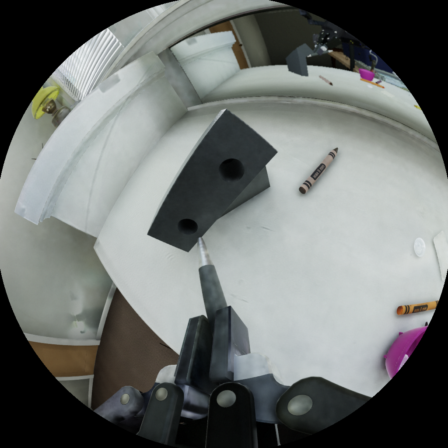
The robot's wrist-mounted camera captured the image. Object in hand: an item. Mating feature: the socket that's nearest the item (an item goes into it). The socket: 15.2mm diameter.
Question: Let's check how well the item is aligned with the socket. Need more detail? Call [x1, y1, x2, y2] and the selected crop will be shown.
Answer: [140, 190, 250, 300]
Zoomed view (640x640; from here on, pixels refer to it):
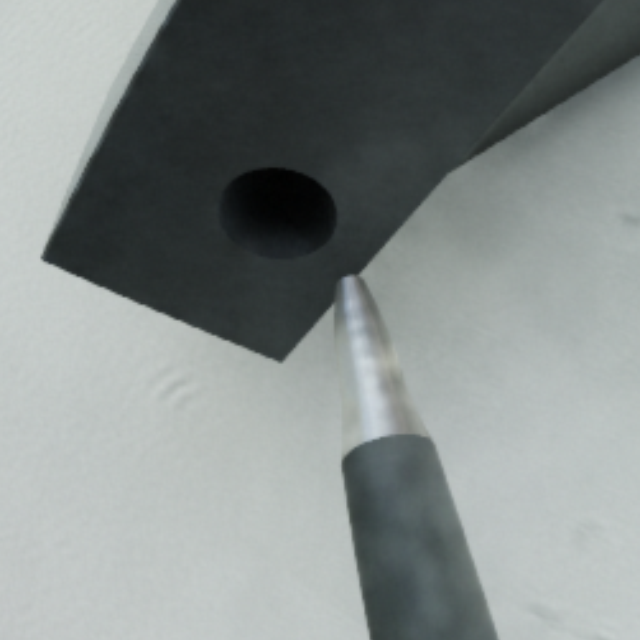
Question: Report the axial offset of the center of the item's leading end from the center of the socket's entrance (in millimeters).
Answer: 10 mm
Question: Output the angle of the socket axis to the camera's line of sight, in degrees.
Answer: 42 deg
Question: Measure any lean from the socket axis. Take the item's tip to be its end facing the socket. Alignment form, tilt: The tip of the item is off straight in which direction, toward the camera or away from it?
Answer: The tip is off straight by 5° toward the camera.
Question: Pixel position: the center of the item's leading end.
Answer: [350, 283]
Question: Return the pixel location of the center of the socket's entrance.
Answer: [277, 215]
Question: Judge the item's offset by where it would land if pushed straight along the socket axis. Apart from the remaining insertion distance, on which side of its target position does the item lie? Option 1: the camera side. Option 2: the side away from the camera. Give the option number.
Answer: 2
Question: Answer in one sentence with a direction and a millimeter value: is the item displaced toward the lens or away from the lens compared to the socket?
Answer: It is displaced 1 mm away from the lens.
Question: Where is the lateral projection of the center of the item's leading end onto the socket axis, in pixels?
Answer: [270, 270]
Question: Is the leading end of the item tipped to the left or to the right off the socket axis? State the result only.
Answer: left
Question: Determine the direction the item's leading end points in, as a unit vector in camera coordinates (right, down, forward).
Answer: [-0.26, -0.72, 0.65]
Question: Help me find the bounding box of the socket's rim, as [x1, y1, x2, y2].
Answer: [217, 168, 337, 258]
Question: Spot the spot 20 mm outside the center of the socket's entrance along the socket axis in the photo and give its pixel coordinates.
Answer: [262, 335]
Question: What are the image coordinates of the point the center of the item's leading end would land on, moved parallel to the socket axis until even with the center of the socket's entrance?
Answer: [352, 227]
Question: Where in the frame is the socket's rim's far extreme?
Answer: [275, 258]
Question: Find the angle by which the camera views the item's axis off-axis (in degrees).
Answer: 52 deg
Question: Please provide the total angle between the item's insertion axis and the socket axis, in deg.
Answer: 13 deg
